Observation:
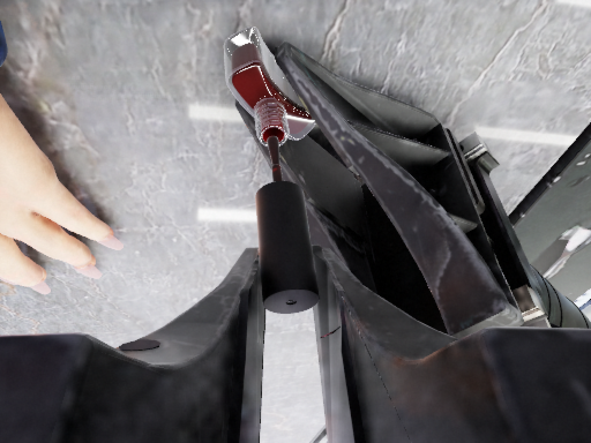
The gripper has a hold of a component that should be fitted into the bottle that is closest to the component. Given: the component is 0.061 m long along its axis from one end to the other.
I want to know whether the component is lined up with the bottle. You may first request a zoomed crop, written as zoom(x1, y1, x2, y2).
zoom(220, 90, 360, 230)
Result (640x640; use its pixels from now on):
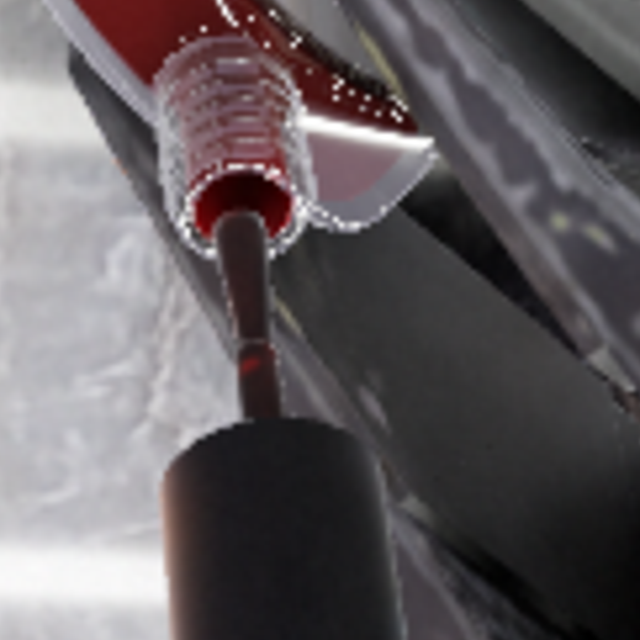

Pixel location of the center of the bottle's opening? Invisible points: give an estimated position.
(242, 210)

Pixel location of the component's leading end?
(239, 222)

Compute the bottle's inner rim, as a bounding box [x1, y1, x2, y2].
[195, 173, 289, 246]

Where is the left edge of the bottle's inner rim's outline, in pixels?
(195, 215)

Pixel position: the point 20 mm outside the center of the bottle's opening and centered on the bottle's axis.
(262, 397)

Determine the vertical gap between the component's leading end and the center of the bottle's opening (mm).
6.7

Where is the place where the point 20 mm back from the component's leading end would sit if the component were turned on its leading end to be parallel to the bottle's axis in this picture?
(260, 420)

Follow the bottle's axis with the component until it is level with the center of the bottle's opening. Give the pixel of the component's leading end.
(232, 163)

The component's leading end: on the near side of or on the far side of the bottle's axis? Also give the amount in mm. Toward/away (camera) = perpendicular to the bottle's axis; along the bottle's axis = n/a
4.8 mm to the near side

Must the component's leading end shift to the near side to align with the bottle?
No

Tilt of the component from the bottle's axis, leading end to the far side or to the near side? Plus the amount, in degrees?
3° to the near side

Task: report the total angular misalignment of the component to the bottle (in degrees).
3
